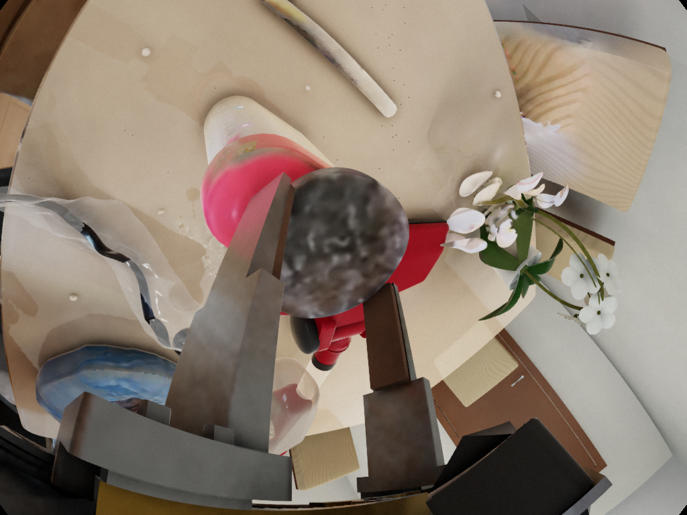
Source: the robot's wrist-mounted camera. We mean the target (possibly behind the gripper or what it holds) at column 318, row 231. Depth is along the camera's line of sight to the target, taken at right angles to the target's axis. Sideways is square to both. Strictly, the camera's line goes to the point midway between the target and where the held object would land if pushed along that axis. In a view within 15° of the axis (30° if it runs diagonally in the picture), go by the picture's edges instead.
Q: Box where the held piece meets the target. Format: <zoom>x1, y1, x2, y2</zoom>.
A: <zoom>130, 20, 470, 360</zoom>
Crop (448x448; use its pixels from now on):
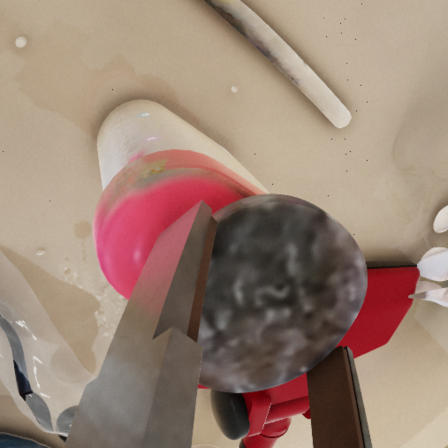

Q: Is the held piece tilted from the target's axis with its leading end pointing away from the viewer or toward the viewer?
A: Away

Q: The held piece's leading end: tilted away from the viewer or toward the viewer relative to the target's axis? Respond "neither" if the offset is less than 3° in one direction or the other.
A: Away

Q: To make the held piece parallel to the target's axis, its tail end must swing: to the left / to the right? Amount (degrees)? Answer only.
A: Right, 2°

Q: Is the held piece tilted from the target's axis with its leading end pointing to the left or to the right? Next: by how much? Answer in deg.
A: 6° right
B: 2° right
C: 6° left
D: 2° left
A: B

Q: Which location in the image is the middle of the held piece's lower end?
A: (262, 299)

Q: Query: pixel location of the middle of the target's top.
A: (247, 278)

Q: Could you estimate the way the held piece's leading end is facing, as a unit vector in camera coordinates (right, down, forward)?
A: [-0.31, -0.51, 0.80]

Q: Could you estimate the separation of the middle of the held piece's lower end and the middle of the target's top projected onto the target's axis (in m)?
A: 0.0109 m

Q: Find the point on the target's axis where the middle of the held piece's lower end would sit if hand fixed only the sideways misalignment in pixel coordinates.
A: (260, 299)

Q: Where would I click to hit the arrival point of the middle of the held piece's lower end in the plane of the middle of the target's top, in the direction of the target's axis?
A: (248, 278)

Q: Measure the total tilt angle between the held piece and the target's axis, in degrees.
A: 15°
